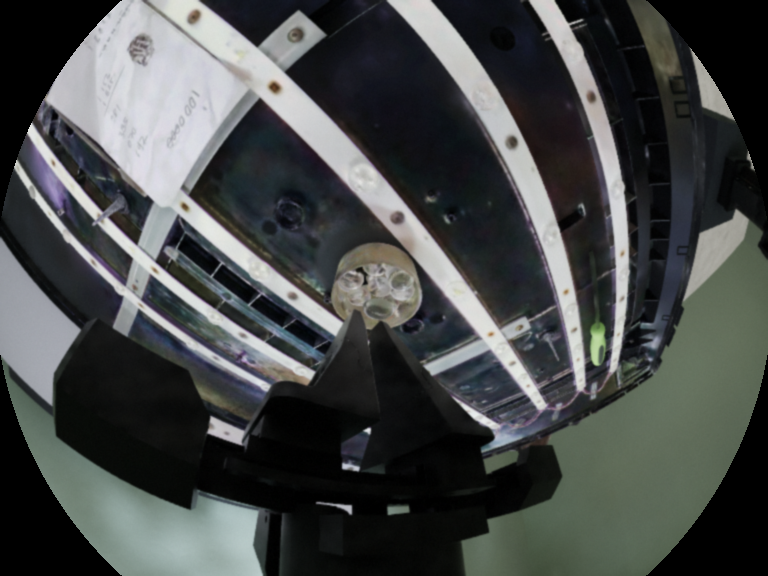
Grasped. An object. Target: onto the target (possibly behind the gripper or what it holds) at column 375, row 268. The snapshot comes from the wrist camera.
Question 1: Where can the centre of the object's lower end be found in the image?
(378, 307)

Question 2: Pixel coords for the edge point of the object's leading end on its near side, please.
(377, 298)

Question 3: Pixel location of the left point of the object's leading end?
(362, 305)

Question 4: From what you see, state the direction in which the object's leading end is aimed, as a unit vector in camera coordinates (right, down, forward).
[0.10, -0.79, 0.60]

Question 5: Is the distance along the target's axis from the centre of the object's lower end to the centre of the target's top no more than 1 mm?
no

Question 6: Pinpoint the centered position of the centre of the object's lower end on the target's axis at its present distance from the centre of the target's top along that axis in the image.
(376, 307)

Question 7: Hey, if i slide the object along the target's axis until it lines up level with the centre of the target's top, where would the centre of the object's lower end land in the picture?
(377, 268)

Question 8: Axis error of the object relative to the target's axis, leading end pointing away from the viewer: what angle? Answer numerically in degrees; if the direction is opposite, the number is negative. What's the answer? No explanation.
-12.1

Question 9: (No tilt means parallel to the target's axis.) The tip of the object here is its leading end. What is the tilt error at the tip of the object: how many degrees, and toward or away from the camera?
12.1° toward the camera

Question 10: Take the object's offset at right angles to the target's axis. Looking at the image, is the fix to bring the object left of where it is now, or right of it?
The fix is to bring it left.
